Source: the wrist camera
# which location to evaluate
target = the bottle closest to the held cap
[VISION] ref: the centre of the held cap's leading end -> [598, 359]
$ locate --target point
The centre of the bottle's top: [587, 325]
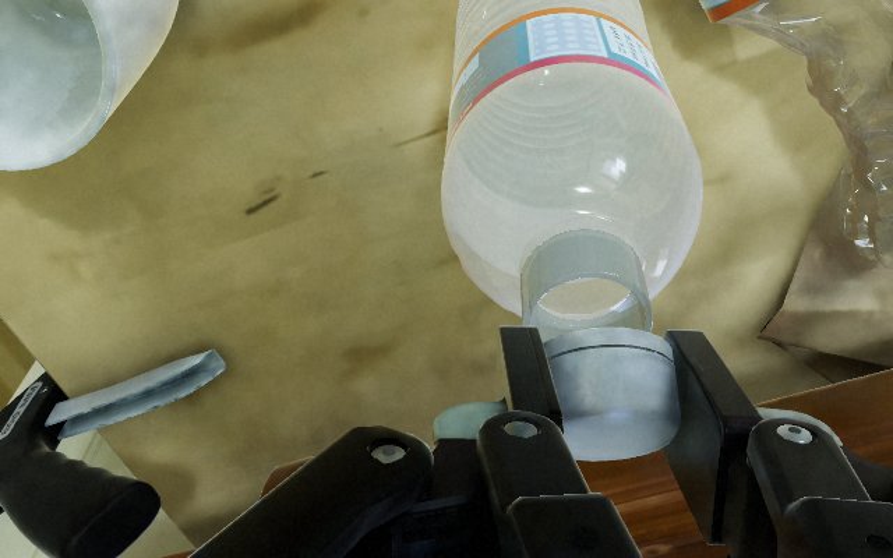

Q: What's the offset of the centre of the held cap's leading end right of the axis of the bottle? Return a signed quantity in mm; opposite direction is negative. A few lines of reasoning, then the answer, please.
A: Leading end at [598, 359], bottle at [587, 325]
Gap along the axis ≈ 16.1 mm
Pushed straight on, it lands at [591, 307]
Its miss has a component of 5.7 px right
Scale that way ≈ 5.08 px/mm
Offset = 5.7 / 5.08 = 1.1 mm
=> 1.1
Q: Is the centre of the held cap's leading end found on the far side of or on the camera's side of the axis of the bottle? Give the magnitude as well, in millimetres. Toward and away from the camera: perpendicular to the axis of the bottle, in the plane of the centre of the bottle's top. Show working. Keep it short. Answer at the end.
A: Leading end at [598, 359], bottle at [587, 325]
Gap along the axis ≈ 16.1 mm
Pushed straight on, it lands at [591, 307]
Its miss has a component of 17.3 px towards the camera
Scale that way ≈ 4.01 px/mm
Offset = 17.3 / 4.01 = 4.3 mm
=> Camera's side, 4.3 mm
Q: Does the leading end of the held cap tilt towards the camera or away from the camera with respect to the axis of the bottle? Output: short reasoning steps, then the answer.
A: Leading end at [598, 359]
10 mm back along its center line: [604, 410]
If it were straight, that would be at [603, 396]
The difference has a component of 17.7 px away from the camera
At about 4.23 px/mm, that's 17.7 / 4.23 = 4.2 mm
Its back end leans asin(4.2 / 10) = 25° that way, so its leading end points towards the camera
=> Towards
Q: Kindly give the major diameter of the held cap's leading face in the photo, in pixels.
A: 147 px
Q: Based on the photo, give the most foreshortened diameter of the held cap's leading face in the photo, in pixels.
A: 61 px
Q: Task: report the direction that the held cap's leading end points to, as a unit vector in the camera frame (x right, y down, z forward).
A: [-0.01, -0.86, 0.51]
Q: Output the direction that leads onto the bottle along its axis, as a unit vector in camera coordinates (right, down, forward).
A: [0.04, -0.57, 0.82]
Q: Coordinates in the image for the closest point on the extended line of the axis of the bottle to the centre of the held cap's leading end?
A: [594, 377]
